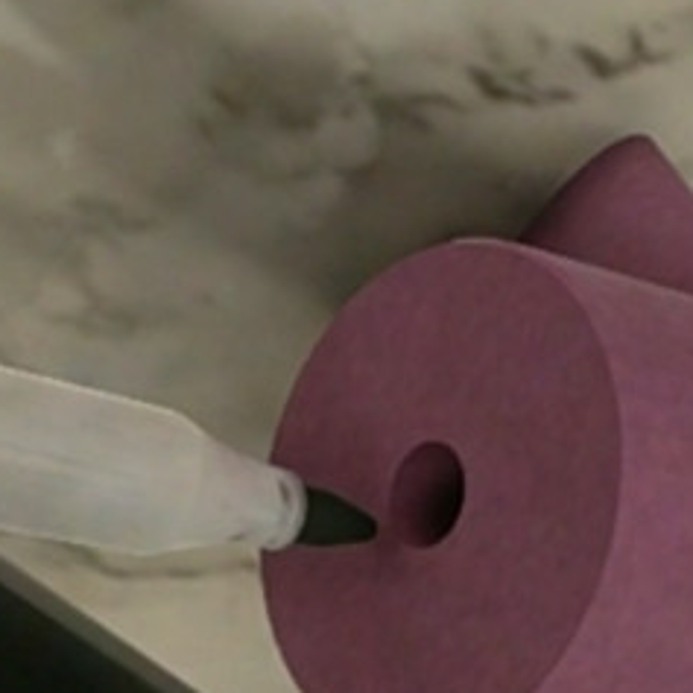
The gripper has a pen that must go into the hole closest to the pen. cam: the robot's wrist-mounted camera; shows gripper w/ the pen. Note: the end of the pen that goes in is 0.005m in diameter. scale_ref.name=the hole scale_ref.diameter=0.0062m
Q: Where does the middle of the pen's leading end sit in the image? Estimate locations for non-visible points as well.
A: (373, 530)
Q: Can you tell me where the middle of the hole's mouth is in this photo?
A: (426, 494)
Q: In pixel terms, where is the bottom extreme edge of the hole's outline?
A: (414, 548)
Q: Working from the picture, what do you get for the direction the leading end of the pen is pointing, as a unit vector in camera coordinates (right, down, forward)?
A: [0.84, 0.20, 0.50]
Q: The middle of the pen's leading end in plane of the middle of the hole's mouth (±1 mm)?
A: Yes
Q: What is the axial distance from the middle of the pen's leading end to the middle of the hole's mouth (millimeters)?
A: 0.5 mm
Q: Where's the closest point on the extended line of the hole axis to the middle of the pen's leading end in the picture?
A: (420, 493)
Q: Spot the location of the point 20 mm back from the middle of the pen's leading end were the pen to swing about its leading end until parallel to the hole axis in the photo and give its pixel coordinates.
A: (93, 468)
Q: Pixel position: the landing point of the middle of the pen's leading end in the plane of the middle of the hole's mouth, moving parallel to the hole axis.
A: (380, 531)
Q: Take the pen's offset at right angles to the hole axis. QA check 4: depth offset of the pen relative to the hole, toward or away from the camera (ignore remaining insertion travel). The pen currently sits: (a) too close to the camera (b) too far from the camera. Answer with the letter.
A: b
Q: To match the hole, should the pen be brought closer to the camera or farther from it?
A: Closer
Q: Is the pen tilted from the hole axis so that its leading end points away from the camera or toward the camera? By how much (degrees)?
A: 0 deg
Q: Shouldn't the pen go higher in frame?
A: Yes
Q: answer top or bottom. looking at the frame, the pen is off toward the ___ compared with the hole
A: bottom
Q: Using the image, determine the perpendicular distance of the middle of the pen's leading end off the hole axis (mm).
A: 4.1 mm
